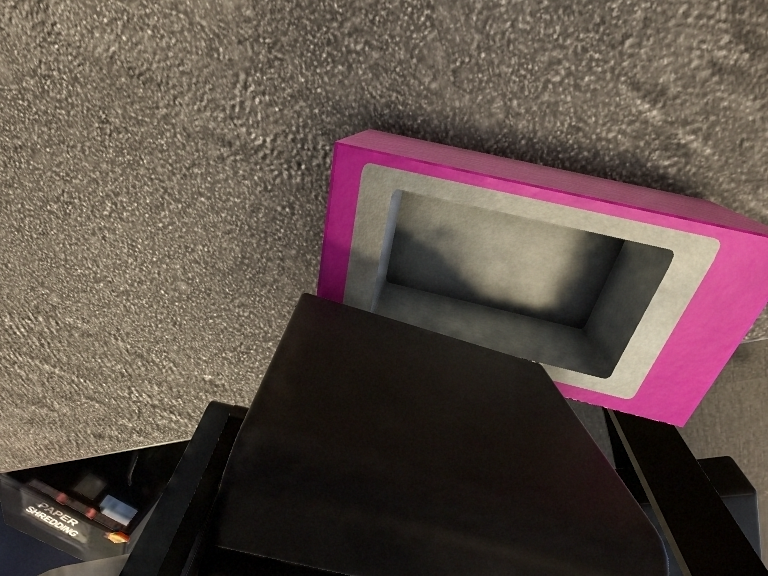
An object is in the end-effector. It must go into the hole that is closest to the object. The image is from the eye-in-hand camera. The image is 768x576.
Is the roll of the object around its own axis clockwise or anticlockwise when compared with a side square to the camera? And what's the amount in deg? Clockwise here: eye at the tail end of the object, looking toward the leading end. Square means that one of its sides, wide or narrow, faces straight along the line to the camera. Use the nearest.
Clockwise, 24.7°

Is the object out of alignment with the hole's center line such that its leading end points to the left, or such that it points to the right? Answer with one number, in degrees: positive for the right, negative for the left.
-10.9

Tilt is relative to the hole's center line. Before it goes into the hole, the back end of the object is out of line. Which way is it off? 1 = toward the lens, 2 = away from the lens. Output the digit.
1

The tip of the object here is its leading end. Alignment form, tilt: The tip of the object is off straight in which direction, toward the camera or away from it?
The tip is off straight by 3.9° away from the camera.

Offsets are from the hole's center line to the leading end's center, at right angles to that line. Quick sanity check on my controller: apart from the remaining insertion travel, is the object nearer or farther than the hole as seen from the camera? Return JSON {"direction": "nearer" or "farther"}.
{"direction": "farther"}

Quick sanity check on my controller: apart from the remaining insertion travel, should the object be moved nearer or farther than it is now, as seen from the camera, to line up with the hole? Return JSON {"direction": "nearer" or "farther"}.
{"direction": "nearer"}

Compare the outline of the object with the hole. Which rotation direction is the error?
Clockwise

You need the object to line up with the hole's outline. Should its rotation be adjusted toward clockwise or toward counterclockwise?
It should be adjusted toward counterclockwise.

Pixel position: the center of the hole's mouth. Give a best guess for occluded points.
(506, 289)

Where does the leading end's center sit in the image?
(403, 387)

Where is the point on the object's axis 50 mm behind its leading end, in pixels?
(420, 552)

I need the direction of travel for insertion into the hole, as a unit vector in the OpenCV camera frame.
[0.17, -0.42, 0.89]

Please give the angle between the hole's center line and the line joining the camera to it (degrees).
25.3°

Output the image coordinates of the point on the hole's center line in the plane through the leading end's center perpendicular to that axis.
(510, 307)

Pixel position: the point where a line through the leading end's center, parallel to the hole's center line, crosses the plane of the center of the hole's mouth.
(408, 365)

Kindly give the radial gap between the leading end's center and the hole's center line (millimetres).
38.8 mm
